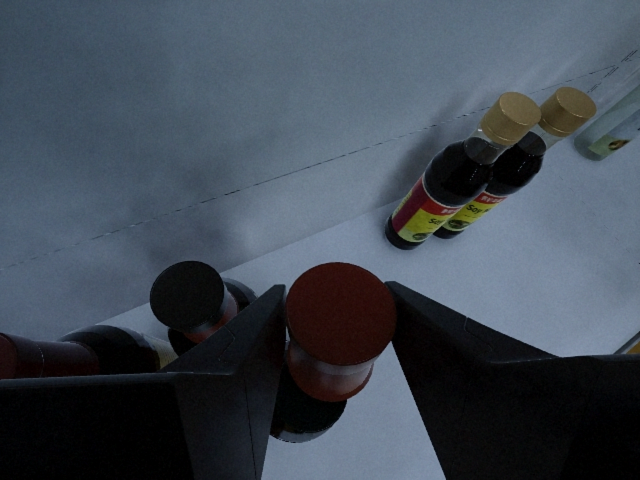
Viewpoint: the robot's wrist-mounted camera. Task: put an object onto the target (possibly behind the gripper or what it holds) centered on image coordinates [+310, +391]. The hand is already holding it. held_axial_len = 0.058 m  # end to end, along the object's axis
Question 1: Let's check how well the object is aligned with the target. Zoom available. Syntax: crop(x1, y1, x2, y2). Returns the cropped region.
crop(180, 210, 450, 480)
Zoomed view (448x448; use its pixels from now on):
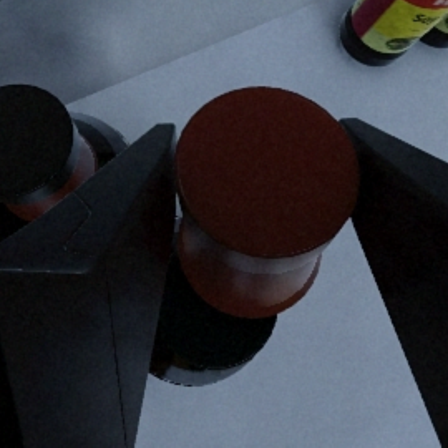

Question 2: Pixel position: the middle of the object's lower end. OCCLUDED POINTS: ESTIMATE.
(249, 240)

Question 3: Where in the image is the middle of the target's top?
(216, 300)

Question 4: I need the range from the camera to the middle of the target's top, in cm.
14.9 cm

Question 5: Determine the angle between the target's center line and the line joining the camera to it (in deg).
7

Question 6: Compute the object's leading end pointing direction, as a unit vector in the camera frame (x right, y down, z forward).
[-0.04, 0.55, 0.84]

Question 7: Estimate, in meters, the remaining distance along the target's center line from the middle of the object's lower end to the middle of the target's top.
Can't tell exactly from nearly end-on: roughly 0.0000 to 0.0160 m. A side view would settle it.

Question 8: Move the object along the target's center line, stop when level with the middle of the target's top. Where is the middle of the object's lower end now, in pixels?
(246, 242)

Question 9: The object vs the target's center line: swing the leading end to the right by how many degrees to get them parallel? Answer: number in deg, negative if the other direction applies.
-6

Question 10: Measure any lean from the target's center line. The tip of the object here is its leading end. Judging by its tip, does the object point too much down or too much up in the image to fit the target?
down

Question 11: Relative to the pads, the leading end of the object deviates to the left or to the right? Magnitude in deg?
1° left

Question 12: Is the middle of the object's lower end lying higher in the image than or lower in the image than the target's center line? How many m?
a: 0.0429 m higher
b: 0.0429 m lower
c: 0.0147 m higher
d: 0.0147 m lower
c

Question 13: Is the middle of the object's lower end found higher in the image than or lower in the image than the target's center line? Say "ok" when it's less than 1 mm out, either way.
higher
